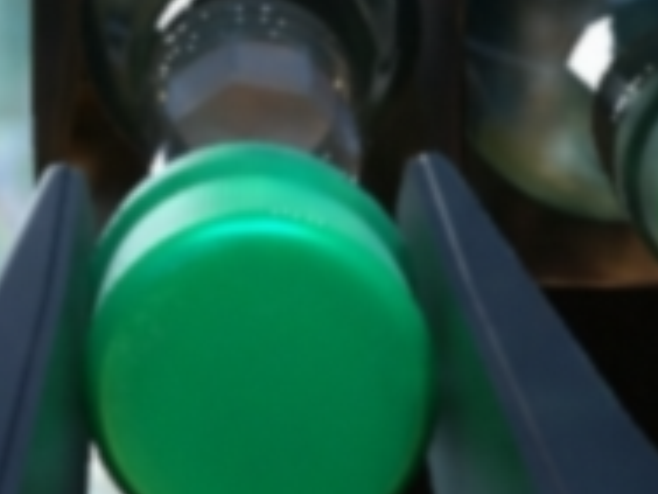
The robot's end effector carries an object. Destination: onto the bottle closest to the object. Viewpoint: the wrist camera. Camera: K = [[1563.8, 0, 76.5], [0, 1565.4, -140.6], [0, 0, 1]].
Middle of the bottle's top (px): [254, 171]
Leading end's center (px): [249, 296]
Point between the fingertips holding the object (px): [229, 184]
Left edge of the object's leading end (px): [91, 298]
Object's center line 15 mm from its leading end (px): [256, 369]
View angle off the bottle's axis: 17°
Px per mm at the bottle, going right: 10.2
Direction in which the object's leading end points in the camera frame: [0.08, -0.07, 0.99]
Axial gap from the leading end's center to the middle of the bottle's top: 28.5 mm
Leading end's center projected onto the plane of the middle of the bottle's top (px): [247, 187]

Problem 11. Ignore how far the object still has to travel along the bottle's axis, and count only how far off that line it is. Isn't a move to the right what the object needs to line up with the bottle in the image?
Yes

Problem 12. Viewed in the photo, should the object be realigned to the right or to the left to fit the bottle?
Right

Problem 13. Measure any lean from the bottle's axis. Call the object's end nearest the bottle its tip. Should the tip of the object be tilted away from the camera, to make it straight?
No

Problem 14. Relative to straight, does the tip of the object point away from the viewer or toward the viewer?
away

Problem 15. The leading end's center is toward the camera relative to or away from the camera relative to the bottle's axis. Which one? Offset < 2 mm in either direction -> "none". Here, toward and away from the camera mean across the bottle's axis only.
none

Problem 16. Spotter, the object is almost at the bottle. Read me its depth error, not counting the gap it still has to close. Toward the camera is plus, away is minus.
-1.6 mm
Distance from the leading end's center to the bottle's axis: 1.8 mm
